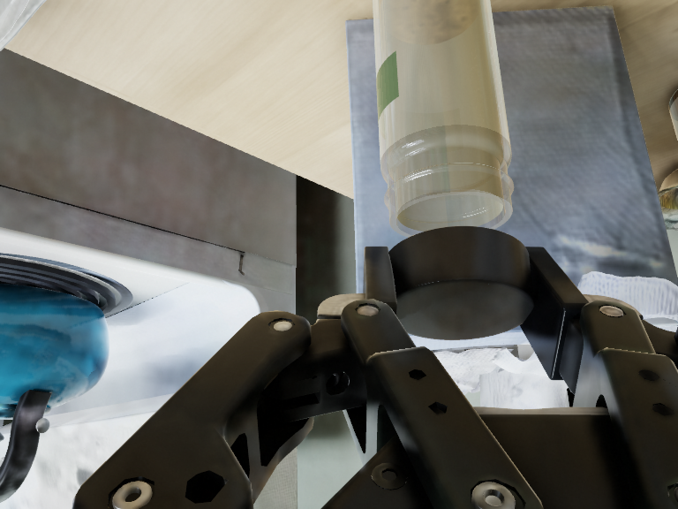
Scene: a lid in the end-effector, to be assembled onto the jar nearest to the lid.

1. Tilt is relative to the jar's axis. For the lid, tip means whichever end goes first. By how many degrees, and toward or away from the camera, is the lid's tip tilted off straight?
11 degrees, away from the camera.
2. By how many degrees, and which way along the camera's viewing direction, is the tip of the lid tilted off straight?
11° away from the camera
